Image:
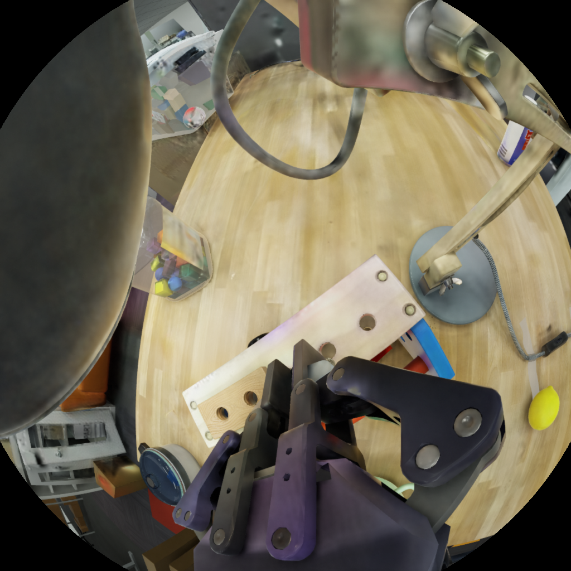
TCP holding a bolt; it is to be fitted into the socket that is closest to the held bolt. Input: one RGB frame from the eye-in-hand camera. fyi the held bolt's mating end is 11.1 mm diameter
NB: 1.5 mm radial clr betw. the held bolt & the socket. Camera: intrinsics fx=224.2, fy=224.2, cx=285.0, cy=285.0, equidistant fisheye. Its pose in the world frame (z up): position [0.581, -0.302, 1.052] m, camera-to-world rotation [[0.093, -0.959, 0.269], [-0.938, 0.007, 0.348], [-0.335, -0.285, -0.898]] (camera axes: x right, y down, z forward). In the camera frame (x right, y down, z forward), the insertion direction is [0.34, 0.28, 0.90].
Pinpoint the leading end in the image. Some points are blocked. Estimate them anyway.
(330, 363)
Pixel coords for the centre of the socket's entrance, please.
(327, 351)
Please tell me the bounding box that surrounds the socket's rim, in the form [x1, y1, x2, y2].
[319, 342, 335, 359]
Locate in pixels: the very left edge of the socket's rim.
(319, 351)
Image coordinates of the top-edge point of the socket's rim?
(327, 342)
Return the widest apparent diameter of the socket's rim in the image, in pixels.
17 px
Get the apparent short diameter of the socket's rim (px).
17 px
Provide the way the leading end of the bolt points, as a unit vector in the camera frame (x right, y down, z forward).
[0.48, 0.19, 0.86]
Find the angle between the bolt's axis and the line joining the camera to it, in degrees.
19°
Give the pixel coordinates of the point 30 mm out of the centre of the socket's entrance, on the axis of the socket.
(320, 350)
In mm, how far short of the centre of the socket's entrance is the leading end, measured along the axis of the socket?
Hard to tell when looking along the axis: about 0 to 16 mm. A look from the side would settle it.
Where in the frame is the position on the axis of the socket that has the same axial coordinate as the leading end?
(326, 351)
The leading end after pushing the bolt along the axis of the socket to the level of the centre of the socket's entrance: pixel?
(331, 363)
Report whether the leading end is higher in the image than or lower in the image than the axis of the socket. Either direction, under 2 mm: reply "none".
lower
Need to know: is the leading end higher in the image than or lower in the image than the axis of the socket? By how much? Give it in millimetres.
lower, 10 mm
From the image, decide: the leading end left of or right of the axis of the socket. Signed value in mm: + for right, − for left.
3
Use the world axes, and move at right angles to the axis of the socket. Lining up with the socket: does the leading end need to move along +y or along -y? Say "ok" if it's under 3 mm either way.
+y
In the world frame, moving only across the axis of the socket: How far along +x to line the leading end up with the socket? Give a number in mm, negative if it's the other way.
10
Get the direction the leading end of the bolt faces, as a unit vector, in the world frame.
[0.09, -0.15, -0.98]
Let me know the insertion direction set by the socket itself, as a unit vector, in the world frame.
[0.00, 0.00, -1.00]
